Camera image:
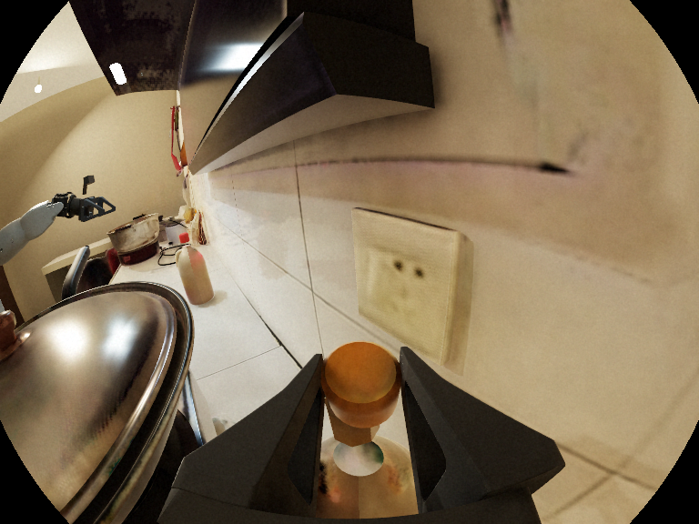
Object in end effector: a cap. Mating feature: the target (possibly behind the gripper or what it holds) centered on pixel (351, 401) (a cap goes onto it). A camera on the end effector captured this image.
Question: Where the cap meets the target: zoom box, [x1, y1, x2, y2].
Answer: [290, 310, 440, 460]
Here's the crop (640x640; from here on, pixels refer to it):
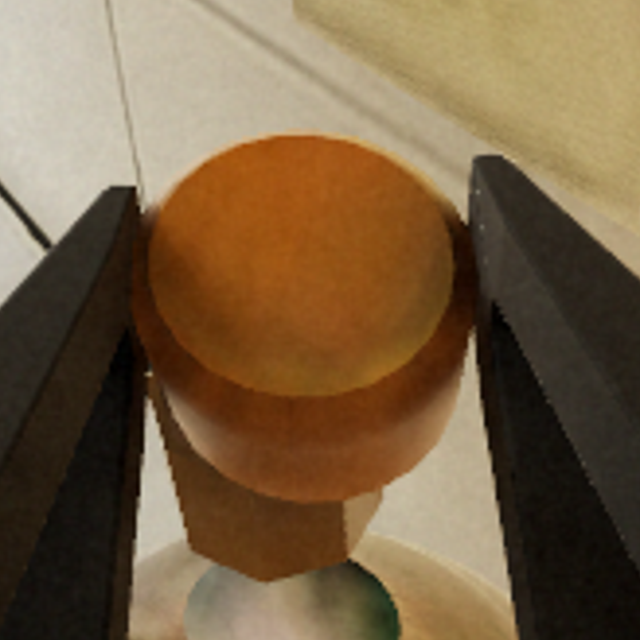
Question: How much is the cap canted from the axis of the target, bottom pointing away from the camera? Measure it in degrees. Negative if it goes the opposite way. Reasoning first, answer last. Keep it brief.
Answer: Bottom at [312, 366]
20 mm back along its center line: [316, 296]
If it were straight, that would be at [303, 249]
The difference has a component of 41.8 px closer to the camera
At about 6.93 px/mm, that's 41.8 / 6.93 = 6.0 mm
Its top leans asin(6.0 / 20) = 17° that way, so its bottom points farther from the camera
Final answer: 17
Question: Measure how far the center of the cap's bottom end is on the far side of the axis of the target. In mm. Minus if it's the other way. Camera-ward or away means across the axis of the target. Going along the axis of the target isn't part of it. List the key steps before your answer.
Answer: Bottom at [312, 366], target at [261, 388]
Gap along the axis ≈ 7.0 mm
Pushed straight on, it lands at [315, 402]
Its miss has a component of 19.4 px closer to the camera
Scale that way ≈ 6.34 px/mm
Offset = 19.4 / 6.34 = 3.1 mm
Final answer: -3.1
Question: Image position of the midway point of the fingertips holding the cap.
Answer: [304, 219]
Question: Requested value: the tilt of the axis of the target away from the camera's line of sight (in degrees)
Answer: 38
